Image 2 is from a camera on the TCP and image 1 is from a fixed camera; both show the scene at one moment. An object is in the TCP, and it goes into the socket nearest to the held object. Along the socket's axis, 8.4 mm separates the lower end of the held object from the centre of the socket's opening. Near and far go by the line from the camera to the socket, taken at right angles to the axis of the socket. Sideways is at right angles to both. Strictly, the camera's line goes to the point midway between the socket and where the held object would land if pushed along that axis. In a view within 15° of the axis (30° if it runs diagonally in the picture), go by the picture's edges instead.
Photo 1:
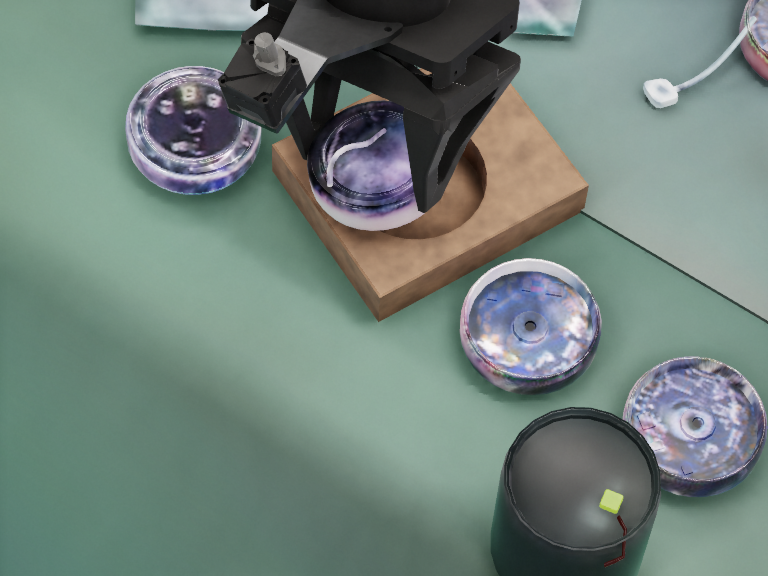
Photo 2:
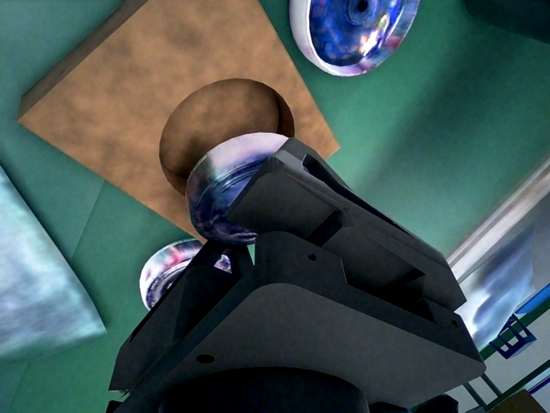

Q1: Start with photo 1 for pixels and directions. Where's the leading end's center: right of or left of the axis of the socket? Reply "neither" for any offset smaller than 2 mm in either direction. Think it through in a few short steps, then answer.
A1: Leading end at (380, 175), socket at (414, 176)
Gap along the axis ≈ 8.4 mm
Pushed straight in, it lands at (379, 185)
Its miss has a component of 34.1 px left
Scale that way ≈ 2.16 px/mm
Offset = 34.1 / 2.16 = 15.8 mm
Answer: left

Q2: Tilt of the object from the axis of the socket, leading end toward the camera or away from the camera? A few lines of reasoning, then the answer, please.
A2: Leading end at (380, 175)
30 mm back along its center line: (371, 136)
If it were straight, that would be at (382, 141)
The difference has a component of 4.6 px away from the camera
At about 1.89 px/mm, that's 4.6 / 1.89 = 2.4 mm
Its tail end leans asin(2.4 / 30) = 5° that way, so its leading end points toward the camera
Answer: toward

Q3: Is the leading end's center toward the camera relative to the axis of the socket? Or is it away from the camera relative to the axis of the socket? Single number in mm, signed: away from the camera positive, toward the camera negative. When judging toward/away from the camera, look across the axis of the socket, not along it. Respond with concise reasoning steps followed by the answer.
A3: Photo 1: leading end at (380, 175), socket at (414, 176)
Photo 2: leading end at (249, 182), socket at (231, 148)
Let g be the gap along the axis, d the offset away from photo 1's camera, and s the offset to the right in photo 1
s ≈ -15.8 mm
In photo 1 it looks -0.9 mm out along the axis: 0.52 g + 0.86 d + 0.01 s = -0.9
In photo 2 it looks 18.5 mm out along the axis: 0.58 g - 0.37 d - 0.72 s = 18.5
Solving: g = 8.5 mm, d = -6.0 mm
Answer: -6.0

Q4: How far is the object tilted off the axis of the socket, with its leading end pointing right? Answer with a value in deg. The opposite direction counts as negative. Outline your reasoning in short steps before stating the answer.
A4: Leading end at (380, 175)
30 mm back along its center line: (371, 136)
If it were straight, that would be at (382, 141)
The difference has a component of 11.0 px left
At about 2.22 px/mm, that's 11.0 / 2.22 = 5.0 mm
Its tail end leans asin(5.0 / 30) = 10° that way, so its leading end points right
Answer: 10
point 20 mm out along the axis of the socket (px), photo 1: (416, 153)
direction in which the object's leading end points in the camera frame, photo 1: [0.13, 0.55, 0.82]
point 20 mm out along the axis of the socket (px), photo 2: (246, 171)
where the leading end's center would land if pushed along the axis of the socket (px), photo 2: (243, 173)

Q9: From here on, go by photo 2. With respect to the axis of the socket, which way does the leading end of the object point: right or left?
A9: right
